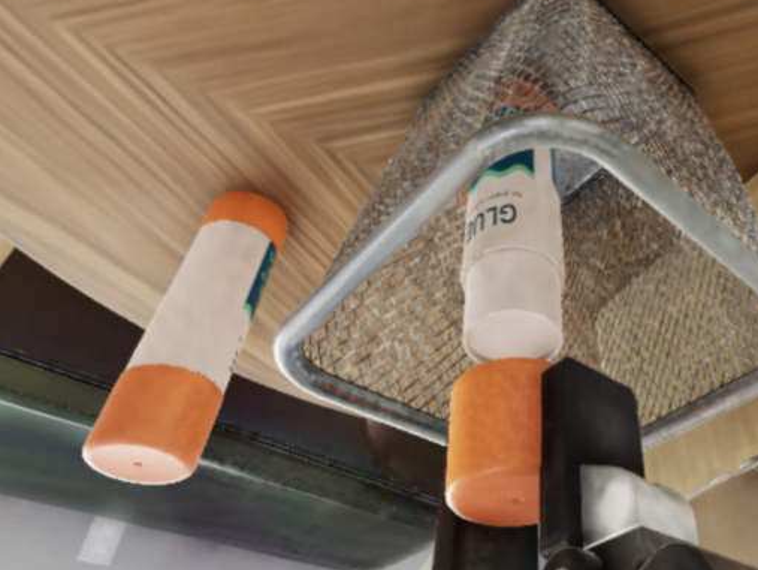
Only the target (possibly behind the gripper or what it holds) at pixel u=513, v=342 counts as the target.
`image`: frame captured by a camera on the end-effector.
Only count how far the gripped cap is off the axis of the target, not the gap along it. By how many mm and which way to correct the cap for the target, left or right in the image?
0.8 mm left
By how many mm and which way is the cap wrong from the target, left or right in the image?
0.8 mm right
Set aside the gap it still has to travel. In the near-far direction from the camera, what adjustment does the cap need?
Move it farther from the camera.
